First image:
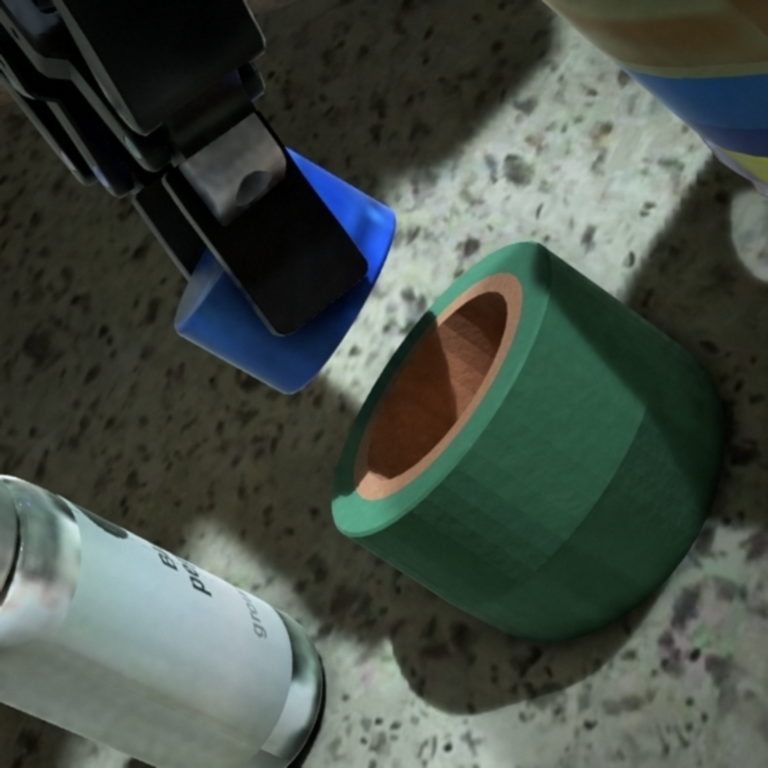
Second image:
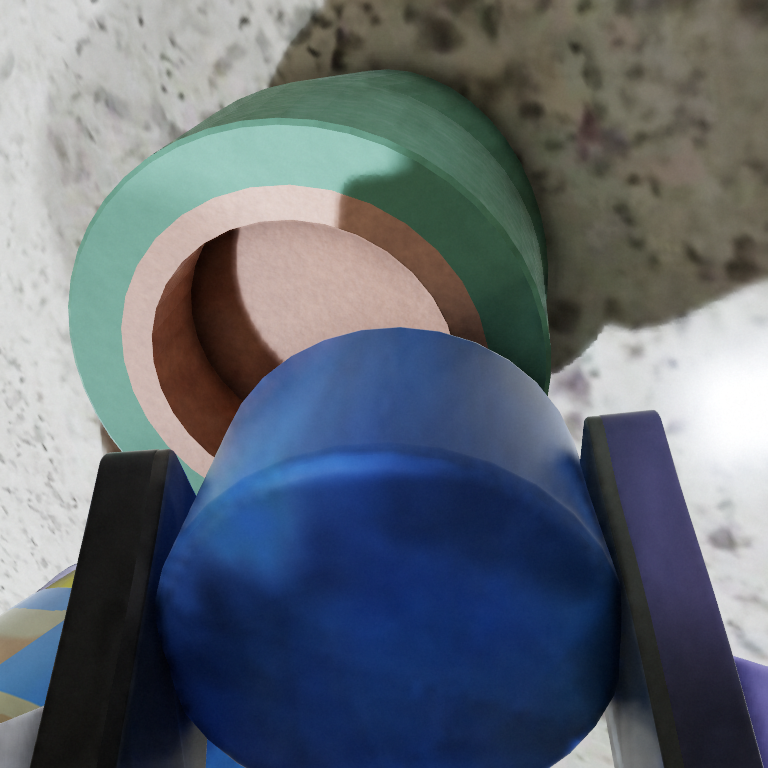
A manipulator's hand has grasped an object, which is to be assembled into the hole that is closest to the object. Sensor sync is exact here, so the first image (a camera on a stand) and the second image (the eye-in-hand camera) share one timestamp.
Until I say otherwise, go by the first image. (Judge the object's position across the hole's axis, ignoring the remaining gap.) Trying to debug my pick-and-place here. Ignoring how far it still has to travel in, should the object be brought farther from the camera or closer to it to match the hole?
Closer
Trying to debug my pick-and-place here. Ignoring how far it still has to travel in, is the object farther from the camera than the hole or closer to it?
Farther
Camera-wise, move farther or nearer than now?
Nearer
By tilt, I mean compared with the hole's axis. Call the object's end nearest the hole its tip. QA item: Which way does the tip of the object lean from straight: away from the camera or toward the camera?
The tip leans 5° toward the camera.
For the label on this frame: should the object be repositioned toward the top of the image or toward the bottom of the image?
Bottom
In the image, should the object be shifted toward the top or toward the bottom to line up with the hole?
Toward the bottom
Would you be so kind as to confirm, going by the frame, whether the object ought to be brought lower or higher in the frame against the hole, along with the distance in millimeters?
Lower, 3 mm
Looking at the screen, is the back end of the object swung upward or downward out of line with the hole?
downward
